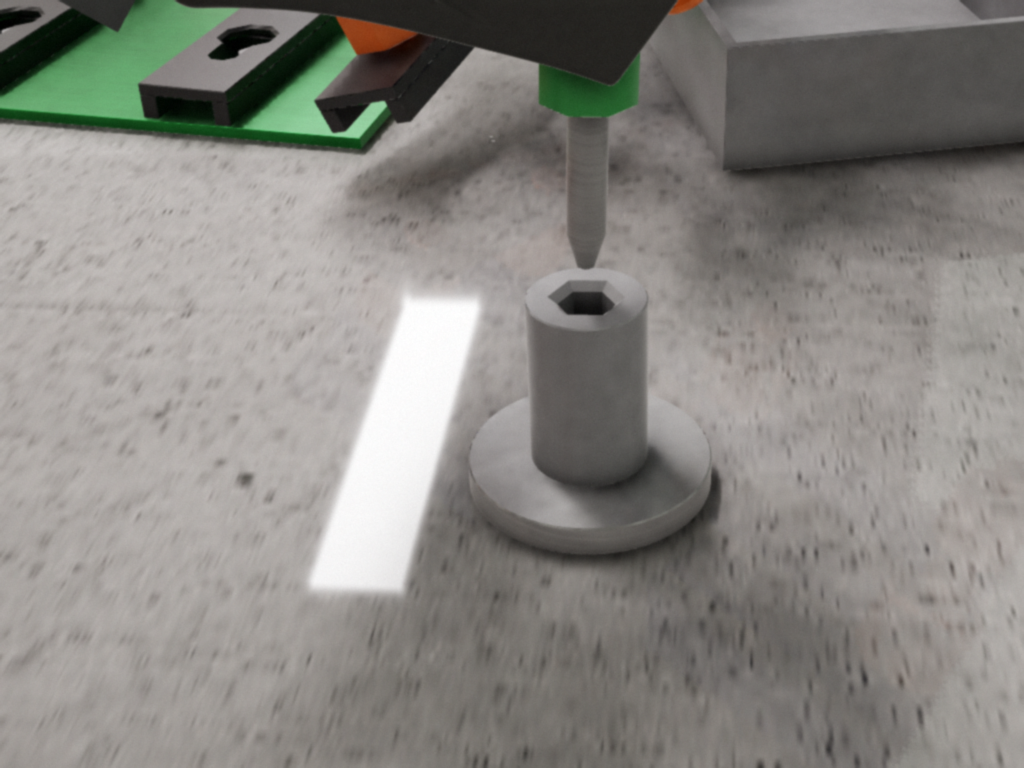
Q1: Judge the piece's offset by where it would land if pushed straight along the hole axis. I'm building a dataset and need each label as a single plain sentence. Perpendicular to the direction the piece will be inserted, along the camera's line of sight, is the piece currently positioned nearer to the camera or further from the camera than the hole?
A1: It is positioned further from the camera.

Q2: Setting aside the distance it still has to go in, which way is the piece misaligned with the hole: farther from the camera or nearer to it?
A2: Farther

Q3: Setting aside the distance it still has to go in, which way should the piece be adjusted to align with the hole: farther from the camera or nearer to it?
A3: Nearer

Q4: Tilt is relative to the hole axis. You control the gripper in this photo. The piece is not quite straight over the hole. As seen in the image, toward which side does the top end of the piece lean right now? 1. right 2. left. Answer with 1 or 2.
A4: 1

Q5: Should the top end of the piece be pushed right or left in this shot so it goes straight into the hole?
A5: Left.
